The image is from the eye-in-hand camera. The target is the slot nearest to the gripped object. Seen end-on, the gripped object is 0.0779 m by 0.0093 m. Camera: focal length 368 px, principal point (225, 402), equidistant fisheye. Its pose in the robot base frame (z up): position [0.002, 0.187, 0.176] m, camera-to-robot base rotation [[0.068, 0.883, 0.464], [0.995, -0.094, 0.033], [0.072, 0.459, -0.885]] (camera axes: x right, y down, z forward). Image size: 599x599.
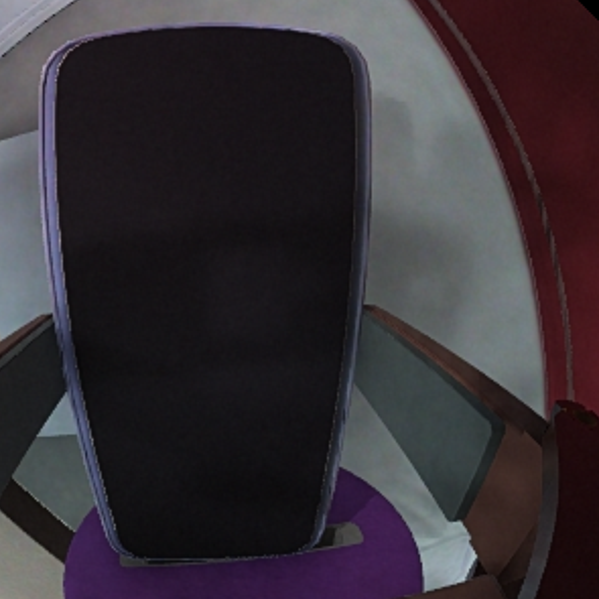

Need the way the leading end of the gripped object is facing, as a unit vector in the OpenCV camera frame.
[0.01, 0.88, 0.47]
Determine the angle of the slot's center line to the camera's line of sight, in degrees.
40°
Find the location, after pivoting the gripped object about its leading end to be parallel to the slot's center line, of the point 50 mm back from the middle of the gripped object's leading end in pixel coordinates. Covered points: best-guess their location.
(209, 443)
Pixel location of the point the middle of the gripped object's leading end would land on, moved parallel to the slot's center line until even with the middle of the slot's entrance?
(216, 554)
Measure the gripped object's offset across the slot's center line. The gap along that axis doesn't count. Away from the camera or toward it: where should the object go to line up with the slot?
Away from it
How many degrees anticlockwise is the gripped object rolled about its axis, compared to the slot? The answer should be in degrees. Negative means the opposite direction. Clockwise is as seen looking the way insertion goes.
-3
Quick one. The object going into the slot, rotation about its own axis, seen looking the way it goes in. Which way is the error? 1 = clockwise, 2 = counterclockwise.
1
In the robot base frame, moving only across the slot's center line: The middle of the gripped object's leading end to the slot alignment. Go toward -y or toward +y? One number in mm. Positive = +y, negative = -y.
11
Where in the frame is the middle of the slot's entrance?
(244, 547)
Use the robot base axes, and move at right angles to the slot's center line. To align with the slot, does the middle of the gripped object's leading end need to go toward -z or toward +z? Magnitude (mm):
-z, 2 mm
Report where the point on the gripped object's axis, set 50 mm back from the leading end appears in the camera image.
(212, 444)
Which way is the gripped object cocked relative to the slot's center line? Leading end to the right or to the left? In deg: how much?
Left, 1°
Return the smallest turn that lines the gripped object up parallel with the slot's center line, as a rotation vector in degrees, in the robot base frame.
[0, 0, 1]
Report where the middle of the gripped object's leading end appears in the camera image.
(216, 553)
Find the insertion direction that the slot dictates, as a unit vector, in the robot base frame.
[1.00, -0.05, 0.00]
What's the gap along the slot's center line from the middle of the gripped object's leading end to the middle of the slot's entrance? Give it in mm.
0 mm
